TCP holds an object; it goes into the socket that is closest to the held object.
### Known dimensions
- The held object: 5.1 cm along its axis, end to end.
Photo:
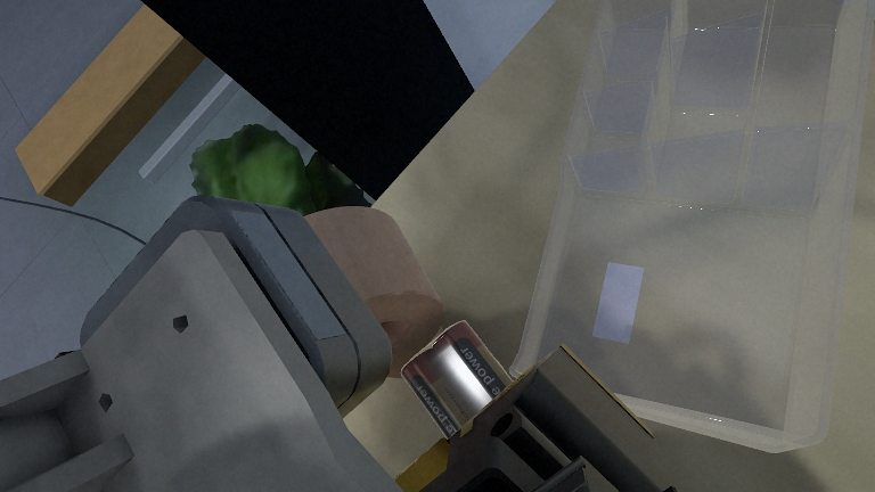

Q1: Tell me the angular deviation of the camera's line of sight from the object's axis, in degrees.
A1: 80

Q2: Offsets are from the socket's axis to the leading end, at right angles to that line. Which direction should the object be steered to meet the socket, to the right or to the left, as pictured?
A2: It should be steered to the left.

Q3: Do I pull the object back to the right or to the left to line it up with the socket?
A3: left

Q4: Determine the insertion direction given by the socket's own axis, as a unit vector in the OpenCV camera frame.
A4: [-0.45, -0.74, 0.50]

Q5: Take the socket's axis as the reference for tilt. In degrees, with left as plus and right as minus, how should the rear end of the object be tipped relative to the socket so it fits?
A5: +9°

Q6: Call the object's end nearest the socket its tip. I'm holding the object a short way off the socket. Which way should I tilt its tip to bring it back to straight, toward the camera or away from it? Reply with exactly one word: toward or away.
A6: away

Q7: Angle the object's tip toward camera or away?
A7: away

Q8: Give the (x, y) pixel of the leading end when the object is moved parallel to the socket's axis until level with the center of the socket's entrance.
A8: (424, 331)

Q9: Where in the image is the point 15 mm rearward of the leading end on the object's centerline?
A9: (458, 379)

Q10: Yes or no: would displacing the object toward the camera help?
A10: Yes

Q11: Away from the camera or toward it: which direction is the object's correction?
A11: Toward the camera.

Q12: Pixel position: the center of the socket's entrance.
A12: (361, 351)

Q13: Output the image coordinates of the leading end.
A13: (430, 343)

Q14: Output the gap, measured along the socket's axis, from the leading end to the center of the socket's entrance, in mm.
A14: 4.6

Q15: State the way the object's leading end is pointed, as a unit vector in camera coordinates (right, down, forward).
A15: [-0.60, -0.75, 0.29]
